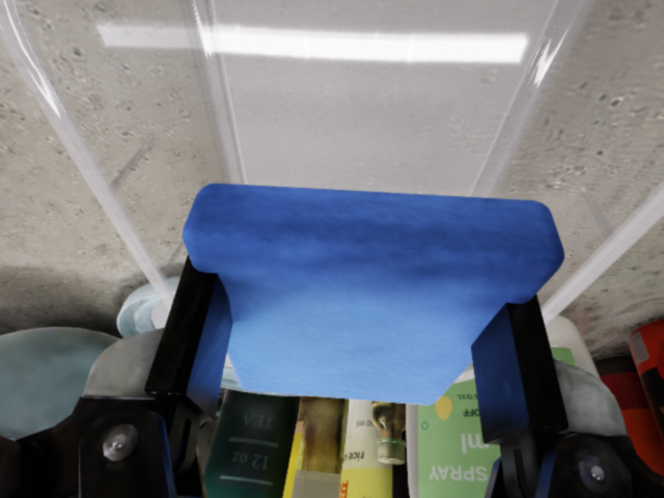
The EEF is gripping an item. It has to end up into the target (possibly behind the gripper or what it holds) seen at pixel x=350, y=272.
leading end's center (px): (349, 295)
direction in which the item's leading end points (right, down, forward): [0.08, -0.79, 0.61]
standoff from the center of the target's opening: 3.8 mm
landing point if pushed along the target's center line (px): (350, 284)
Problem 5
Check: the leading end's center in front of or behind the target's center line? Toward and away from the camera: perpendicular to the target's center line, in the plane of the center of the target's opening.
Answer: behind
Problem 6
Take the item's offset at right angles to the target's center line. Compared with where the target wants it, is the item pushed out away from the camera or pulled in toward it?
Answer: Pushed out
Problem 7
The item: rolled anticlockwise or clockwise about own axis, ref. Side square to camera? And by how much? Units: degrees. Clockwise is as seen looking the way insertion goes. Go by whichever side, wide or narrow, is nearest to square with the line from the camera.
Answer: 4° clockwise
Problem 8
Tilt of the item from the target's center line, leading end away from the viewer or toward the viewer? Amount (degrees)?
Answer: 1° away
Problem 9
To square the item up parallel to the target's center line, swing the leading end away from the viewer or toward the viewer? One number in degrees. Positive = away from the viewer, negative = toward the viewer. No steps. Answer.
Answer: -1
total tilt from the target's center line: 1°
